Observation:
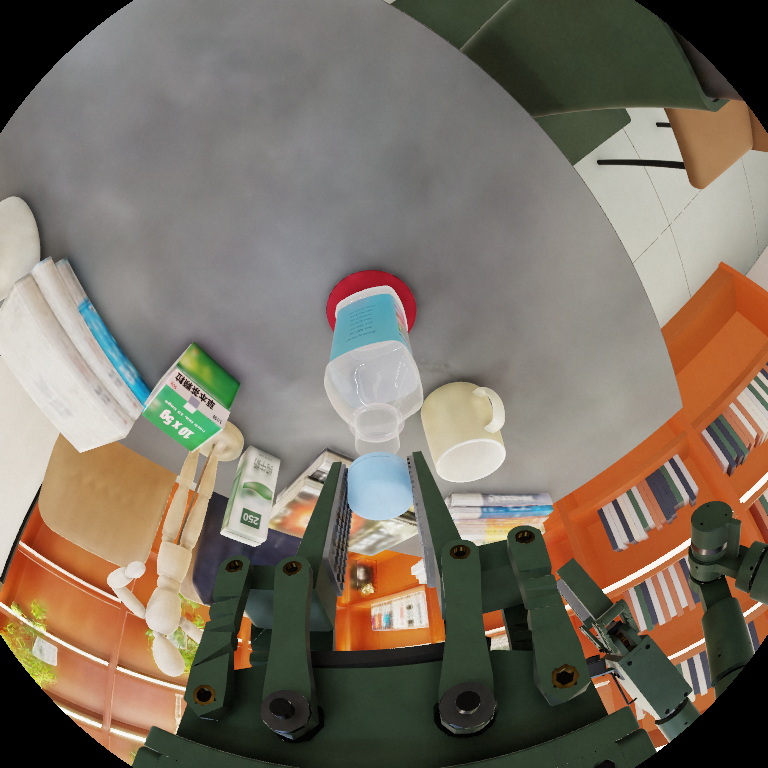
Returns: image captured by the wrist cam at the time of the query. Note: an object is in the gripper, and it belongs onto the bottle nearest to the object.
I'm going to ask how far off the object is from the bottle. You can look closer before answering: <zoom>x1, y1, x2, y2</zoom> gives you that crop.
<zoom>290, 350, 470, 530</zoom>
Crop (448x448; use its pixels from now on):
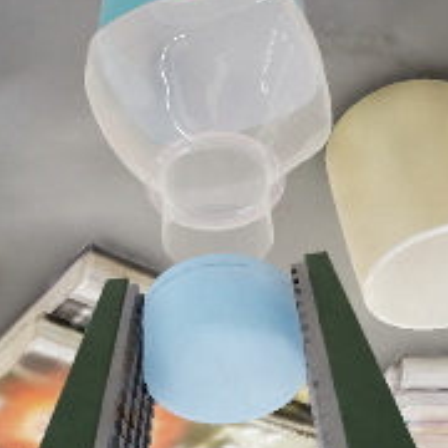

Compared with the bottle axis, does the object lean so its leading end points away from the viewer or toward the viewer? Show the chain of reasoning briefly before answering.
If it were straight, the object would be seen about 56° from end-on
It's seen about 46° from end-on
Its tail end leans 56 - 46 = 10° toward the viewer, so its leading end points away from the viewer
So: Away

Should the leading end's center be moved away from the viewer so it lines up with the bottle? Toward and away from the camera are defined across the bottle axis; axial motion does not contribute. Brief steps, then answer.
Leading end at (221, 308), bottle at (215, 186)
Gap along the axis ≈ 38.0 mm
Pushed straight on, it lands at (214, 175)
Its miss has a component of 10.5 px toward the viewer
Scale that way ≈ 2.9 px/mm
Offset = 10.5 / 2.9 = 3.6 mm
So: Yes

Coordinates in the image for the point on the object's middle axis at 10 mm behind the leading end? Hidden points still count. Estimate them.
(223, 345)

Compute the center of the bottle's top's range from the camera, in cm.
18.9 cm

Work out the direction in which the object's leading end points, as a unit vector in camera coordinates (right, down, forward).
[-0.06, -0.50, 0.86]

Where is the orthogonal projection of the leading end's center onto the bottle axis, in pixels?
(222, 318)

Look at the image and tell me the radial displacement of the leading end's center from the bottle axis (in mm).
3.6
